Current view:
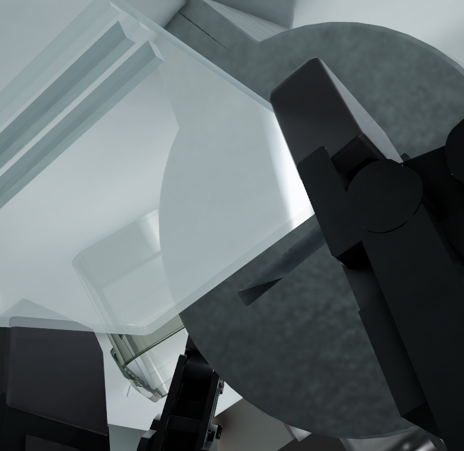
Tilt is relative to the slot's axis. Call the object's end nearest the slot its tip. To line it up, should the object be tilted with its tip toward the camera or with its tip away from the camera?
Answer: Tilt it 4° with its tip toward the camera.
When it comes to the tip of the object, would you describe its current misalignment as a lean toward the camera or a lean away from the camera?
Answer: Away
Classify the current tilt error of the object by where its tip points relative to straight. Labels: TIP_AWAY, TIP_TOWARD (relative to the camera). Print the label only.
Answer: TIP_AWAY
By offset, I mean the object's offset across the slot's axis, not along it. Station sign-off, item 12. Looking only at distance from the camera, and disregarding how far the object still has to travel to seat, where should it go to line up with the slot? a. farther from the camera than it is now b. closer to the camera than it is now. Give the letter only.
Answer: a
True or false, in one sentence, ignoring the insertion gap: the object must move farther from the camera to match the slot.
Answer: True, it must move farther from the camera.
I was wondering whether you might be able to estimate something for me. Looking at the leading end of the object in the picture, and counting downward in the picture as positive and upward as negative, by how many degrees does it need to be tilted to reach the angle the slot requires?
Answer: -15°
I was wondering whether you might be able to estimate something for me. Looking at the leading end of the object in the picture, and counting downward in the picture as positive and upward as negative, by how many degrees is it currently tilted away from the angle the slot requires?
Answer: +15°
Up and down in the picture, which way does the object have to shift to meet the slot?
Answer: Up
